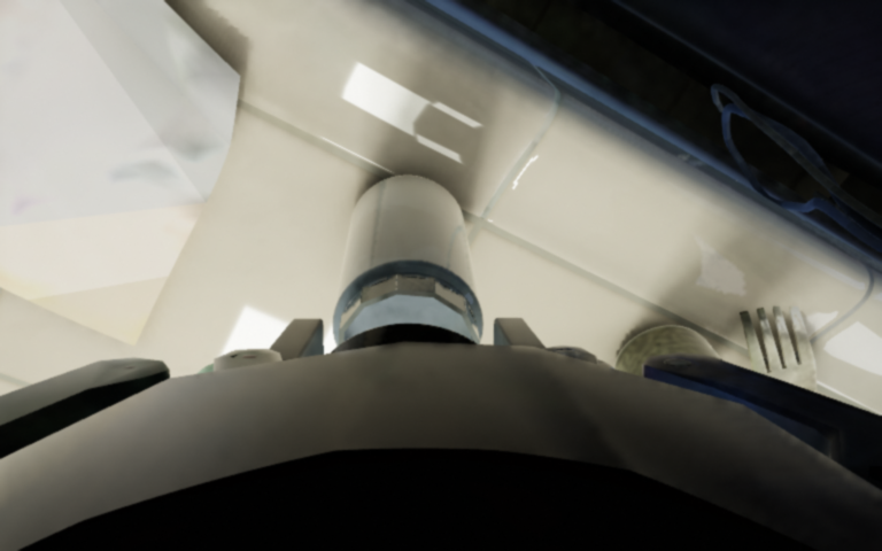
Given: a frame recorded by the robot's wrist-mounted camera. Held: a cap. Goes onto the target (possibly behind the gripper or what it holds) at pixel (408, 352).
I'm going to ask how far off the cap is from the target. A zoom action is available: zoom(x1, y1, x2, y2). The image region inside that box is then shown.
zoom(180, 121, 610, 551)
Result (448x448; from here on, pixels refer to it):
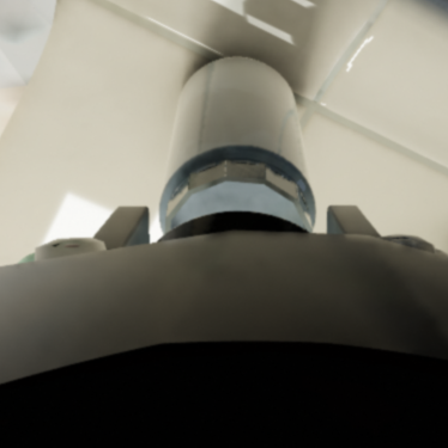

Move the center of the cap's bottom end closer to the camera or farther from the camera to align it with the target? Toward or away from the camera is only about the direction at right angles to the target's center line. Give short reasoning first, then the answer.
Leading end at [238, 298], target at [238, 241]
Gap along the axis ≈ 31.4 mm
Pushed straight on, it lands at [237, 217]
Its miss has a component of 23.4 px closer to the camera
Scale that way ≈ 3.3 px/mm
Offset = 23.4 / 3.3 = 7.1 mm
Answer: farther

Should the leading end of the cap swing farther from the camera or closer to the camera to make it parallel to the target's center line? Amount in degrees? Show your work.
If it were straight, the cap would be seen about 39° from end-on
It's seen about 40° from end-on
Its tail end leans 40 - 39 = 1° farther from the camera, so its leading end points closer to the camera
Answer: farther, 1 degree

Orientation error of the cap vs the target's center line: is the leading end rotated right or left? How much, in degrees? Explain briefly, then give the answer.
Leading end at [238, 298]
10 mm back along its center line: [238, 331]
If it were straight, that would be at [238, 330]
The difference has a component of 0.6 px left
At about 5.07 px/mm, that's 0.6 / 5.07 = 0.1 mm
Its tail end leans asin(0.1 / 10) = 1° that way, so its leading end points right
Answer: right, 1 degree
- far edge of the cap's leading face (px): [239, 374]
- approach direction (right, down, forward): [-0.05, -0.47, 0.88]
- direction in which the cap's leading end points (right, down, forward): [-0.04, -0.48, 0.88]
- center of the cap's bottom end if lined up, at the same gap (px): [238, 324]
